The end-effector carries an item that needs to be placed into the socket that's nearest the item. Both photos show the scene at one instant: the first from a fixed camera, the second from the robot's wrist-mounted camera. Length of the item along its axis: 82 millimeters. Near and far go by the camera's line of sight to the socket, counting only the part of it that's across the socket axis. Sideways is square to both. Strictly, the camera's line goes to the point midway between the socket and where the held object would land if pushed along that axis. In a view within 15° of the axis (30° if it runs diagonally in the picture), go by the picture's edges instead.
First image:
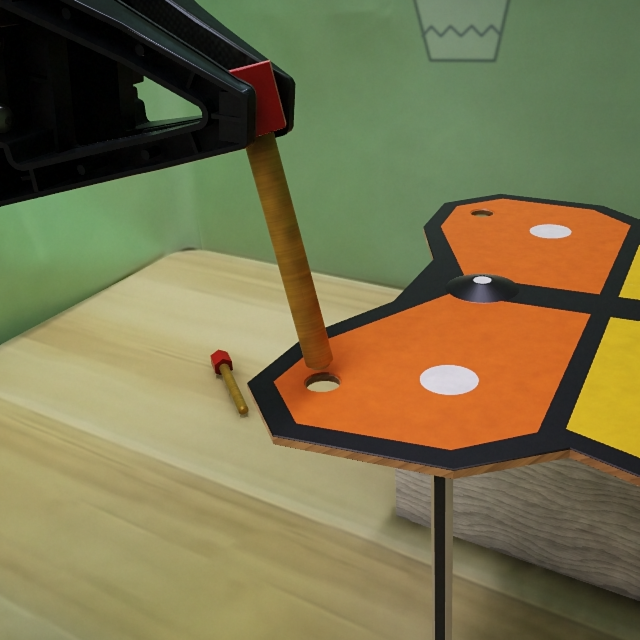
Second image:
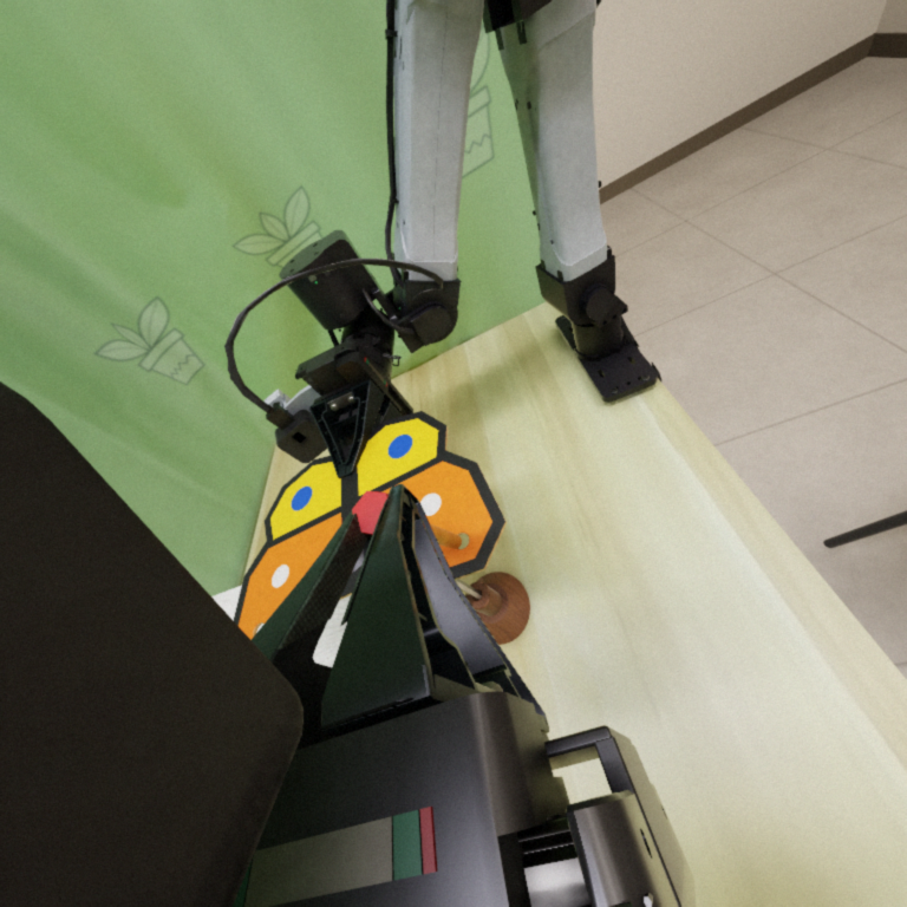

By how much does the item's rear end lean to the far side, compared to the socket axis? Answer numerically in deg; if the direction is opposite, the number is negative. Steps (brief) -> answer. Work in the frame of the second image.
If it were straight, the item would be seen about 32° from end-on
It's seen about 23° from end-on
Its rear end leans 32 - 23 = 9° to the near side, so its leading end points to the far side
Answer: -9
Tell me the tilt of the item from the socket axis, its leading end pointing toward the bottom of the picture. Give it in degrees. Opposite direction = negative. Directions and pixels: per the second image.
-7
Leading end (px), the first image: (320, 366)
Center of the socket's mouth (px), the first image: (322, 381)
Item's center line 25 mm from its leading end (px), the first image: (298, 283)
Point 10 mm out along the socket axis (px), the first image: (320, 350)
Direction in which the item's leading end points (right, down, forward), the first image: [0.24, 0.91, 0.34]
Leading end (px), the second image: (456, 542)
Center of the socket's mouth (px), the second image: (461, 540)
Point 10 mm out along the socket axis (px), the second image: (453, 534)
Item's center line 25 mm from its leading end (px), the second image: (437, 535)
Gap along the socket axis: 3.8 mm
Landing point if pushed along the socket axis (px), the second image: (458, 544)
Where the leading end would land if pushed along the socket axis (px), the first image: (321, 377)
